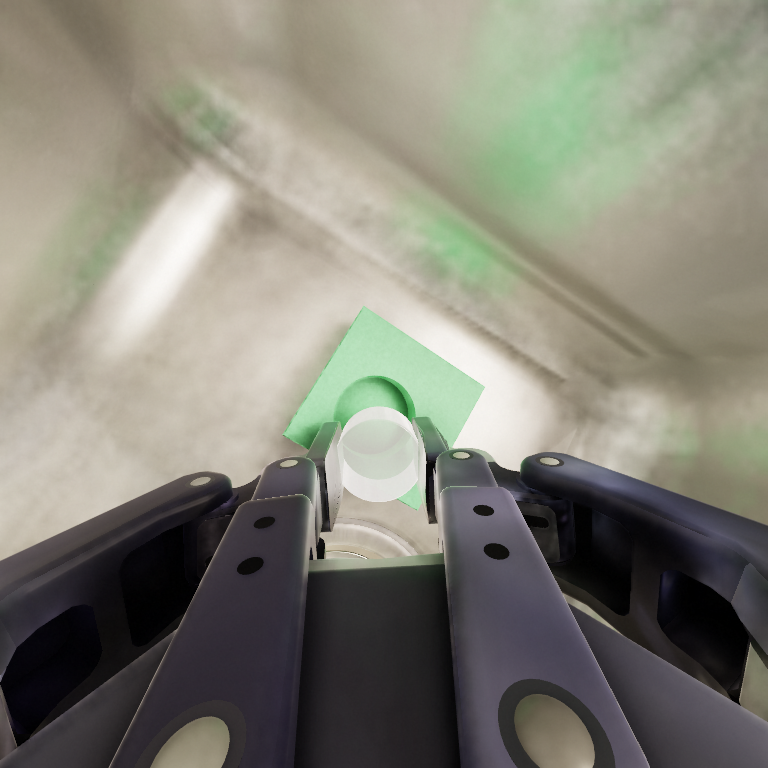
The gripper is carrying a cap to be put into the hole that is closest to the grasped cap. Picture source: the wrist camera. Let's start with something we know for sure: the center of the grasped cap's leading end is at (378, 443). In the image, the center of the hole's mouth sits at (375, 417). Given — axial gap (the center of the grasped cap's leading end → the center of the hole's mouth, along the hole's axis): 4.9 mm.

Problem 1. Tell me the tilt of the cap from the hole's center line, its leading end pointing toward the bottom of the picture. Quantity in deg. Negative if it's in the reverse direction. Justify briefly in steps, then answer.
Leading end at (378, 443)
10 mm back along its center line: (378, 453)
If it were straight, that would be at (384, 448)
The difference has a component of 5.2 px toward the bottom of the picture
At about 2.81 px/mm, that's 5.2 / 2.81 = 1.9 mm
Its rear end leans asin(1.9 / 10) = 11° that way, so its leading end points toward the top of the picture
=> -11
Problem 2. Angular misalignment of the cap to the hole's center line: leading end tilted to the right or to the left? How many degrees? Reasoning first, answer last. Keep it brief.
Leading end at (378, 443)
10 mm back along its center line: (378, 453)
If it were straight, that would be at (384, 448)
The difference has a component of 5.3 px to the left
At about 2.74 px/mm, that's 5.3 / 2.74 = 1.9 mm
Its rear end leans asin(1.9 / 10) = 11° that way, so its leading end points to the right
=> 11° right
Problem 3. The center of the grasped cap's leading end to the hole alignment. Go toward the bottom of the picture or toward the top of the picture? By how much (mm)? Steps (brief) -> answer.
Leading end at (378, 443), hole at (375, 417)
Gap along the axis ≈ 4.9 mm
Pushed straight in, it lands at (376, 441)
Its miss has a component of 24.5 px toward the bottom of the picture
Scale that way ≈ 2.49 px/mm
Offset = 24.5 / 2.49 = 9.8 mm
=> 9.8 mm up
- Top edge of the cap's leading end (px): (378, 406)
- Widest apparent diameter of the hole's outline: 84 px
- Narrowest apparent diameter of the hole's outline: 82 px
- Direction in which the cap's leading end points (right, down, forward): [-0.01, -0.16, 0.99]
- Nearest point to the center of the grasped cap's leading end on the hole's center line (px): (378, 418)
